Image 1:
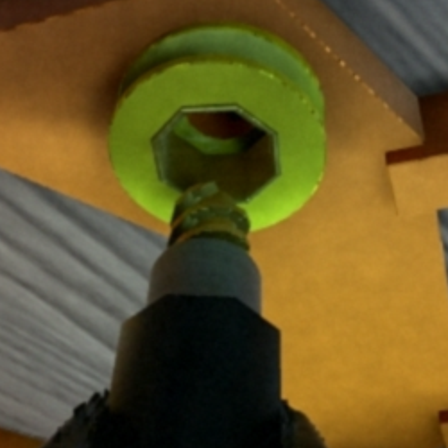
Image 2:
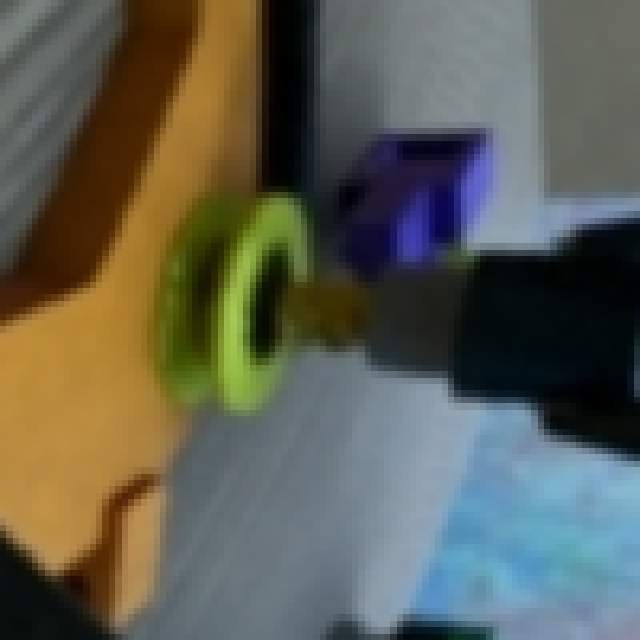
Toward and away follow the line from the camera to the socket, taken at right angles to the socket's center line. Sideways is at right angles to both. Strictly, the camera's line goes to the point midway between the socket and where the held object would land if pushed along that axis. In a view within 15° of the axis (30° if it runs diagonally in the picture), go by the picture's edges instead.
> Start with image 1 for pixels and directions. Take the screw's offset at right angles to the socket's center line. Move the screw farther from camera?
No
